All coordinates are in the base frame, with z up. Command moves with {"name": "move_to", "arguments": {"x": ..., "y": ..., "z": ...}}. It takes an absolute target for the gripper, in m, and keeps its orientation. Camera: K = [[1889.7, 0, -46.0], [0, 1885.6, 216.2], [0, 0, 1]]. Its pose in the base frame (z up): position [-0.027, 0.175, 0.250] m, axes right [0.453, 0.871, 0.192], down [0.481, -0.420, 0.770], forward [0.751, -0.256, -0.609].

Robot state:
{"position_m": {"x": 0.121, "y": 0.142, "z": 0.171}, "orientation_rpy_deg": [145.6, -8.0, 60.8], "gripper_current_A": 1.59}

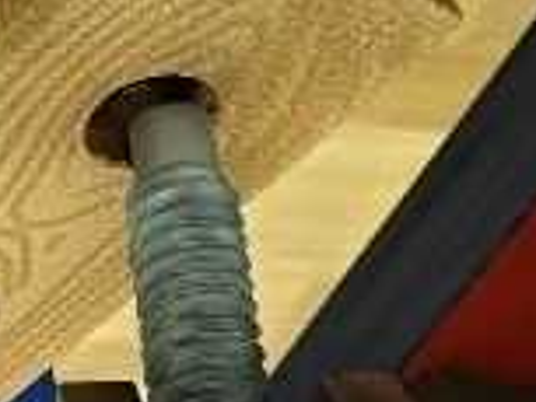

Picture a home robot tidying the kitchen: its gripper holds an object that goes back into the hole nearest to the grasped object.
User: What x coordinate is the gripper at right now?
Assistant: 0.121 m

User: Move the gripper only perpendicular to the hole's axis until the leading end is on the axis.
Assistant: {"name": "move_to", "arguments": {"x": 0.121, "y": 0.140, "z": 0.171}}
